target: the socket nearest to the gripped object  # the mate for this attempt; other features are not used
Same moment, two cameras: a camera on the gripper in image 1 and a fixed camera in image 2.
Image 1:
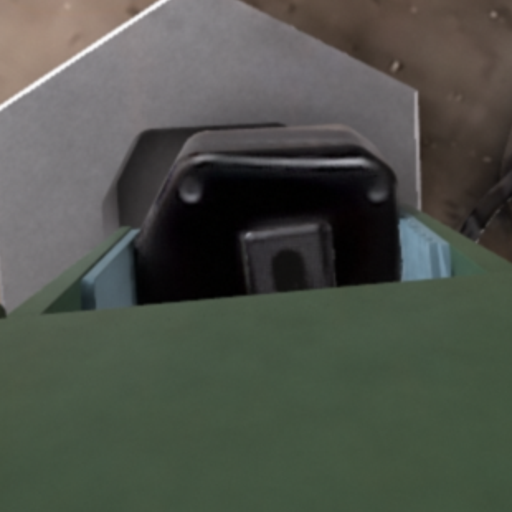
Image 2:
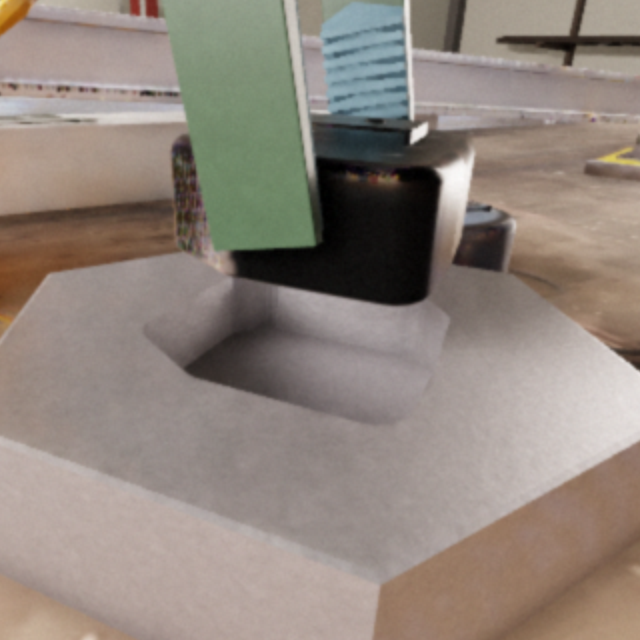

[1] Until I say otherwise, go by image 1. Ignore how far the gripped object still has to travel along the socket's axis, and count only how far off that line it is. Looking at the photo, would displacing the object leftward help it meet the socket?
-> Yes

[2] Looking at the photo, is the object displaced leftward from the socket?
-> No

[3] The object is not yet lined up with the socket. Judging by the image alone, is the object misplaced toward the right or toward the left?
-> Toward the right

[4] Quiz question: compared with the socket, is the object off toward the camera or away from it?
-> Toward it
